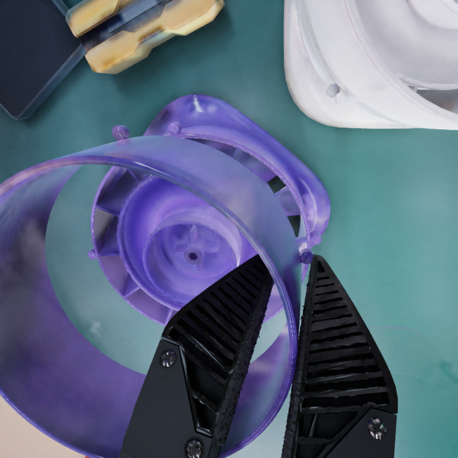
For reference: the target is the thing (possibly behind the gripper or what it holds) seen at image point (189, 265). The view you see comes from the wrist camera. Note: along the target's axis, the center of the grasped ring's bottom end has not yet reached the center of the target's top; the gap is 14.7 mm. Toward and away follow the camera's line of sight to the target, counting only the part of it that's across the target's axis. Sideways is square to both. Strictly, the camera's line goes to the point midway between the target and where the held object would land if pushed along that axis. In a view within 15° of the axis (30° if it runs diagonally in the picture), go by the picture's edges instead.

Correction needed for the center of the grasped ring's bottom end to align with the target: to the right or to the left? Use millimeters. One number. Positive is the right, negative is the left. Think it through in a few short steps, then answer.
Leading end at (165, 274), target at (189, 265)
Gap along the axis ≈ 14.7 mm
Pushed straight on, it lands at (173, 259)
Its miss has a component of 16.1 px to the left
Scale that way ≈ 1.95 px/mm
Offset = 16.1 / 1.95 = 8.3 mm
=> 8.3
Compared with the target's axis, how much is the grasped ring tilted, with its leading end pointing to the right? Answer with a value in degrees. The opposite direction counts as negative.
4
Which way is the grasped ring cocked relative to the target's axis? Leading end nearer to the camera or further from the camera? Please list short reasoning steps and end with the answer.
If it were straight, the grasped ring would be seen about 37° from end-on
It's seen about 32° from end-on
Its tail end leans 37 - 32 = 5° nearer to the camera, so its leading end points further from the camera
=> further
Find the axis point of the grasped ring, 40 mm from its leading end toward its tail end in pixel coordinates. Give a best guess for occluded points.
(127, 322)
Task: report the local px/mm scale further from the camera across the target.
1.6
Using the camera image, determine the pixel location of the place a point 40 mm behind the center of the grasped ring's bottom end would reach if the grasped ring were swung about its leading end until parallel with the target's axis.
(130, 333)
